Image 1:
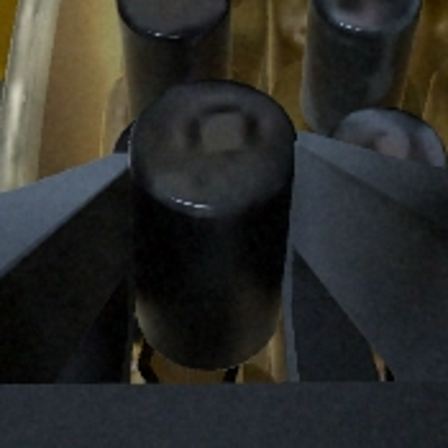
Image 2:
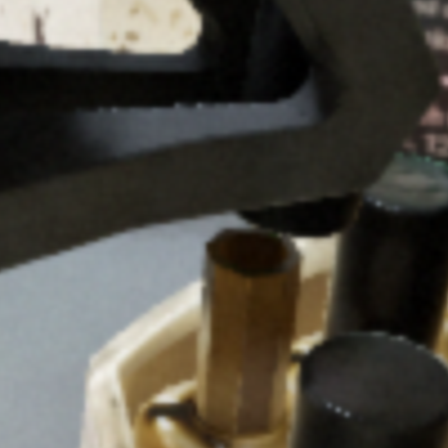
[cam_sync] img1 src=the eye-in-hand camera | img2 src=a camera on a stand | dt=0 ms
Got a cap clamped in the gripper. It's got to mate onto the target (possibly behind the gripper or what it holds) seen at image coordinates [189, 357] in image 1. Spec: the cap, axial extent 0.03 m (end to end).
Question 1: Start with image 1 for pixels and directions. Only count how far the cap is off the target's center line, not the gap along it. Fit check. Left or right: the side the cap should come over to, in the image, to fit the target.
Left

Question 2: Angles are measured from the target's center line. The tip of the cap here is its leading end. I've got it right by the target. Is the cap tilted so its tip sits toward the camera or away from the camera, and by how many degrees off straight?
Tip toward the camera, 5.7°

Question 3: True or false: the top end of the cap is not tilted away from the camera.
False

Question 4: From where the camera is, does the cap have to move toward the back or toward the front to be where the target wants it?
front

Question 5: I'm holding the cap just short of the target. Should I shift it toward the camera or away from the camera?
I should shift it toward the camera.

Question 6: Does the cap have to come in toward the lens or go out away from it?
in

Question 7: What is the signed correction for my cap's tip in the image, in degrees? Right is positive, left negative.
1.7°

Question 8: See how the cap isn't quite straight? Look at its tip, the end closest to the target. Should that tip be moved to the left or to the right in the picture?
Right
